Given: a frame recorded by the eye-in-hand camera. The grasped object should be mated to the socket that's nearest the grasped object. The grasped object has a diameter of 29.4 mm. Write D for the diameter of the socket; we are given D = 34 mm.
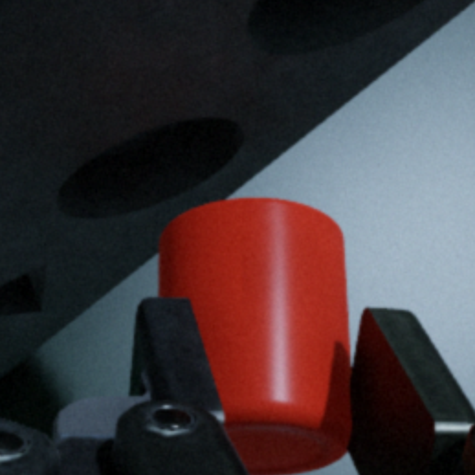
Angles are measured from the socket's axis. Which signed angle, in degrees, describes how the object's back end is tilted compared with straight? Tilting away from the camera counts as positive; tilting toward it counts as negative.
-13°

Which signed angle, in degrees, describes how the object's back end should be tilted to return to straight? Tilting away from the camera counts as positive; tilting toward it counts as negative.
+13°

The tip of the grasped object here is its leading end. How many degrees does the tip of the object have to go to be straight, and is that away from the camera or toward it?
13°, toward the camera

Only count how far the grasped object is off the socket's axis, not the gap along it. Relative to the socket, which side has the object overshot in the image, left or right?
Right

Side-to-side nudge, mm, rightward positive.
-11 mm

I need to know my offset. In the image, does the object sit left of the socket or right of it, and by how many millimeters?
Right of it, 11 mm

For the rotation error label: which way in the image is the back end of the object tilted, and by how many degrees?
Left, 19°

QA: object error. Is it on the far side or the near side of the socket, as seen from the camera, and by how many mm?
Near side, 5 mm

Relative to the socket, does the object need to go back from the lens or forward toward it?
Back from the lens, 5 mm.
